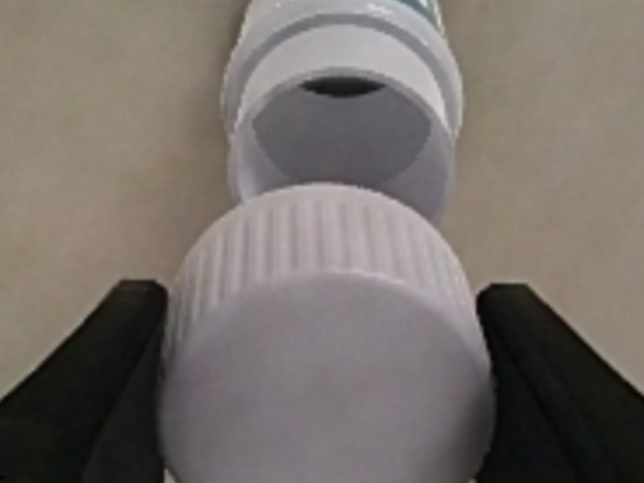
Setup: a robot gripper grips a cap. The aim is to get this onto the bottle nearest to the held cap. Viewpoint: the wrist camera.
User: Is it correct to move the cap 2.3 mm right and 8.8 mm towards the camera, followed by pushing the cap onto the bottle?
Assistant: No. Tilt the cap's tail end 4 deg left, pivoting on its leading end. Then make that move, and push it straight on.
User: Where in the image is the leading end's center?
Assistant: [319, 317]
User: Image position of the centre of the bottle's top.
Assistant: [341, 173]
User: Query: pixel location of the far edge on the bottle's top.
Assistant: [338, 273]
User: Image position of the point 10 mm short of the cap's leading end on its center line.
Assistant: [323, 371]
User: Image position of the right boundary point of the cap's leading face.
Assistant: [468, 316]
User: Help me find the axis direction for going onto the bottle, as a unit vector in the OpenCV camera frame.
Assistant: [0.03, -0.30, 0.95]
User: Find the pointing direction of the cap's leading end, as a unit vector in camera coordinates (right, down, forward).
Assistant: [-0.04, -0.28, 0.96]
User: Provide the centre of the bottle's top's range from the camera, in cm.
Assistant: 13.7 cm
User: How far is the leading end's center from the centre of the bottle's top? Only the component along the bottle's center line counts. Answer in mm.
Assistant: 19.6 mm
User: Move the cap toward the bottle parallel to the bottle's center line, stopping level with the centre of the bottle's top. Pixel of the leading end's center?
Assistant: [323, 230]
